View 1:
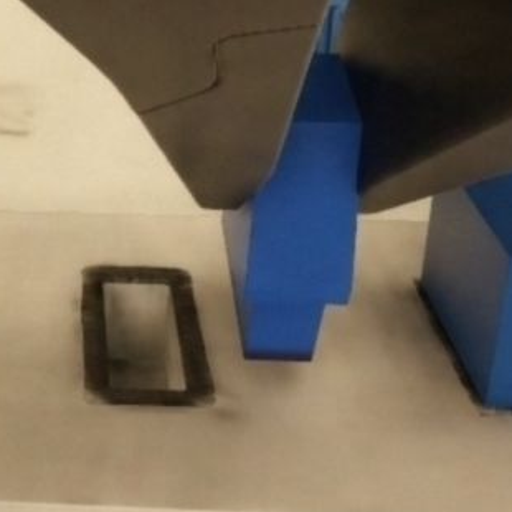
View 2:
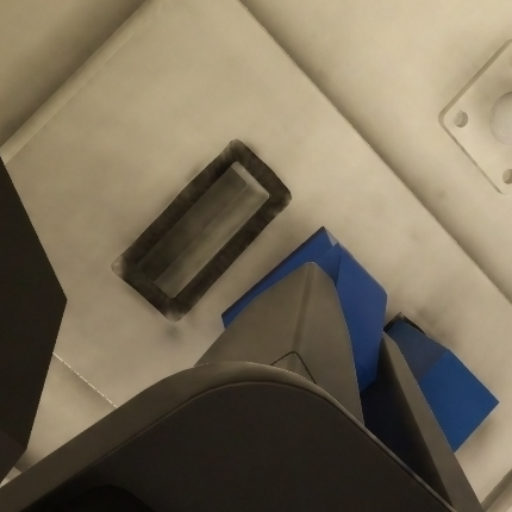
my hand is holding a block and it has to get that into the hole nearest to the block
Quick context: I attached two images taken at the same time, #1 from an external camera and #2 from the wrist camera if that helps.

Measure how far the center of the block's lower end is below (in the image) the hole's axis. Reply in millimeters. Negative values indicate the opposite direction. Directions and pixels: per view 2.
7.6
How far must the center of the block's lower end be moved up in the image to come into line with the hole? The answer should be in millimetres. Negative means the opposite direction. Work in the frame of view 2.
7.6
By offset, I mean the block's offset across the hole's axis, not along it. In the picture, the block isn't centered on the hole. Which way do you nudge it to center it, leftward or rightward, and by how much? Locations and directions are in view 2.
Leftward, 9.9 mm
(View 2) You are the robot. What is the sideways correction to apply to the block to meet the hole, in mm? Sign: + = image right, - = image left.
-9.9 mm
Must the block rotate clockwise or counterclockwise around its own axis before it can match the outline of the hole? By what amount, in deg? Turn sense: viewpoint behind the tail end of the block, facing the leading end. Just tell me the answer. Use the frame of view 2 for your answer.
clockwise, 0.8°
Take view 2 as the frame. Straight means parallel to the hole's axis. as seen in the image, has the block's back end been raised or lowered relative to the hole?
it's been lowered.
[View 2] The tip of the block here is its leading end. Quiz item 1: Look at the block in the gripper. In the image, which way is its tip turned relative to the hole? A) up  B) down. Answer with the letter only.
A
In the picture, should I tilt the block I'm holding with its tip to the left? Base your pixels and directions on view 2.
Yes
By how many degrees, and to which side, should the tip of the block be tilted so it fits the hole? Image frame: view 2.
11.1° to the left
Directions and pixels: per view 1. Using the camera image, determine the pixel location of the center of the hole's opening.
(141, 329)
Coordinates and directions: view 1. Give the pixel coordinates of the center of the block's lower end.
(263, 286)
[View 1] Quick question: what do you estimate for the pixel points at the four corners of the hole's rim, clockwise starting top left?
(101, 276), (170, 278), (188, 391), (108, 388)
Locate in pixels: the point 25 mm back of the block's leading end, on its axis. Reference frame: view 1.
(300, 99)
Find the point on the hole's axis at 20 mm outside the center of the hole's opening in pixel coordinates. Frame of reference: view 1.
(149, 154)
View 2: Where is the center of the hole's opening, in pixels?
(205, 230)
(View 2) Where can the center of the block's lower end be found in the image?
(287, 285)
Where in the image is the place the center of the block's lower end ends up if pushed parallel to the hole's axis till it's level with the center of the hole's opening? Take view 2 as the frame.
(276, 278)
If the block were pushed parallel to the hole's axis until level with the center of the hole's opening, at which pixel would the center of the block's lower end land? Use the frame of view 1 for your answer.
(260, 321)
